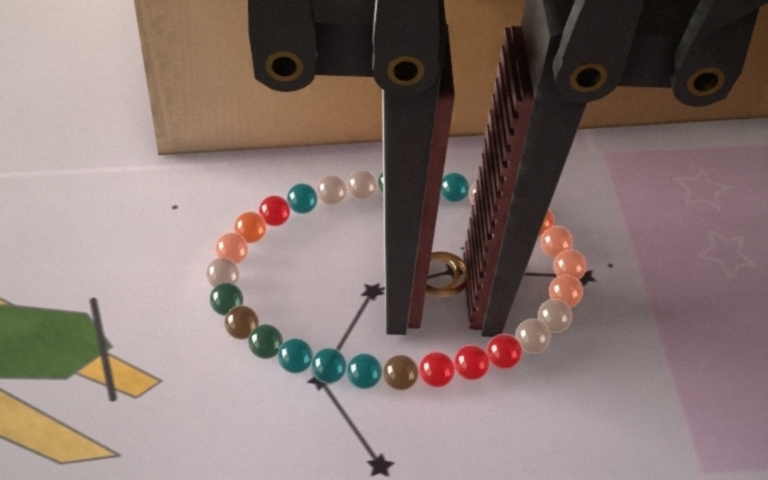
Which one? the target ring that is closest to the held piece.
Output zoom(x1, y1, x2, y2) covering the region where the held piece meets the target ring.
zoom(390, 190, 520, 320)
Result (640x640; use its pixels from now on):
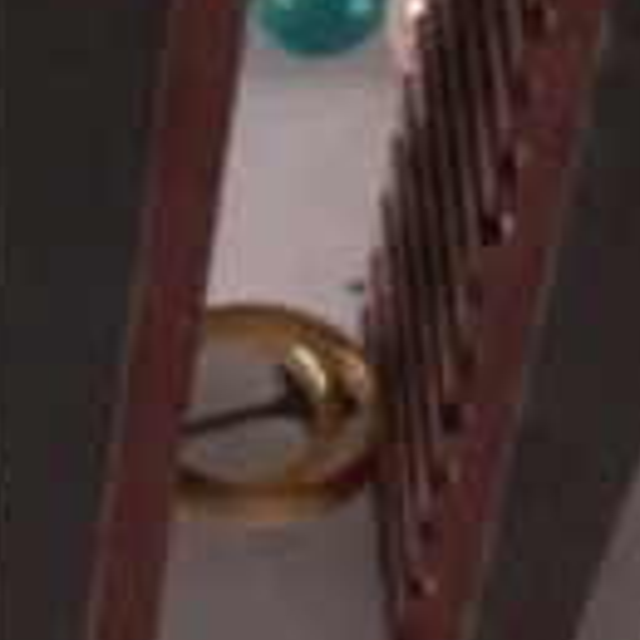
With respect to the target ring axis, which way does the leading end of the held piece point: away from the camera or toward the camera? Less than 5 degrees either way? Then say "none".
none
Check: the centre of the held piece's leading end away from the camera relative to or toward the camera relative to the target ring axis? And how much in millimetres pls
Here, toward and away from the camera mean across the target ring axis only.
toward, 3.2 mm
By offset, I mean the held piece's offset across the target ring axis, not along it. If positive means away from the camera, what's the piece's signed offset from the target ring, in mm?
-3.2 mm
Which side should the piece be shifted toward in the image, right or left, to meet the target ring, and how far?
Left, 2.7 mm
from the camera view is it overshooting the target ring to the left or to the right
to the right
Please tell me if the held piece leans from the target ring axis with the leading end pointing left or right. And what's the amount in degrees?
left, 3.8 degrees
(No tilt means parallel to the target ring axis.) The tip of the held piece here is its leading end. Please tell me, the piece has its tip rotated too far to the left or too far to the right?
Too far to the left.
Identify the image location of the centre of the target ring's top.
(208, 393)
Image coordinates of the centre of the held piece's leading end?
(262, 427)
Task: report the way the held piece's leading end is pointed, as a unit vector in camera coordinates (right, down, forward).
[-0.06, 0.66, 0.75]
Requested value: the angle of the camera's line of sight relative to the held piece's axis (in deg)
39.5 degrees
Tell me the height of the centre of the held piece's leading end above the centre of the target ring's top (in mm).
1.6 mm
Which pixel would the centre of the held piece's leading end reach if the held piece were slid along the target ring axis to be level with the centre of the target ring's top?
(261, 447)
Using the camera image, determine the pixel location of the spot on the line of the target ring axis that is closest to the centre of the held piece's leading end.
(209, 372)
